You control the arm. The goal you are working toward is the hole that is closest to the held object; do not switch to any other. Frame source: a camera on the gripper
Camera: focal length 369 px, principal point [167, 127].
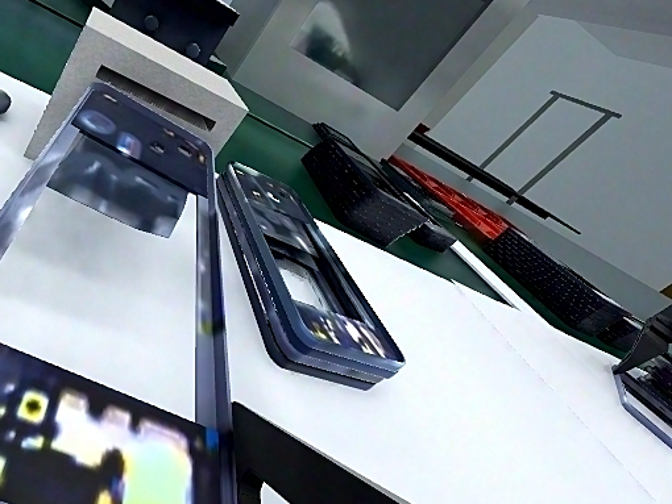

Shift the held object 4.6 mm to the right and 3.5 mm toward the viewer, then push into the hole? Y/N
No. Swing the held object's tail end 10° to the right, pivoting on its leading end. Then make that move, and slide it straight in.
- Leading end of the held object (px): [153, 116]
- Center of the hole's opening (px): [158, 100]
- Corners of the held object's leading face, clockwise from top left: [102, 80], [207, 141], [200, 149], [97, 90]
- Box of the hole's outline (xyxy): [94, 64, 216, 132]
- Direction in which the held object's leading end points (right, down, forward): [0.07, -0.46, 0.88]
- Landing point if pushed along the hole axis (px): [152, 107]
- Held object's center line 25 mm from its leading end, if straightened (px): [156, 137]
